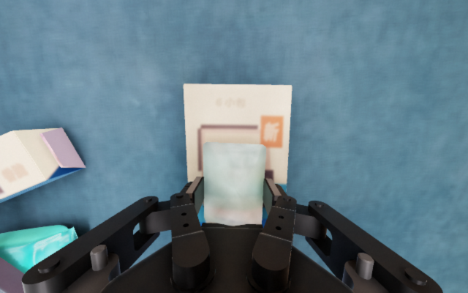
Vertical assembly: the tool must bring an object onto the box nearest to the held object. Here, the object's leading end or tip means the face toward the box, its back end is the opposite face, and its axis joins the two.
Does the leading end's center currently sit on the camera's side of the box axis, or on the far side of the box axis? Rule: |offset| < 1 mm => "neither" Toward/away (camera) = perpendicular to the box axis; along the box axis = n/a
camera's side
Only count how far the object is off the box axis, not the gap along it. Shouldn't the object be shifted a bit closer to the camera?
No
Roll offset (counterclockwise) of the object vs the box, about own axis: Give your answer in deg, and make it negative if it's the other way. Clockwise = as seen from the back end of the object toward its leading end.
-1
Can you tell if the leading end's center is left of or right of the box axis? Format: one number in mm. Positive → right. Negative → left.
-3.5
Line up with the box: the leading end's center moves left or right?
right
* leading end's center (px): (233, 187)
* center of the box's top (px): (237, 198)
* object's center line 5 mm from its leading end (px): (233, 189)
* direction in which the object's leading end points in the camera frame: [0.00, -0.16, 0.99]
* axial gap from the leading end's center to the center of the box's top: 3.7 mm
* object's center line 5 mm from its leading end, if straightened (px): (233, 189)
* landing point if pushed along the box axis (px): (233, 185)
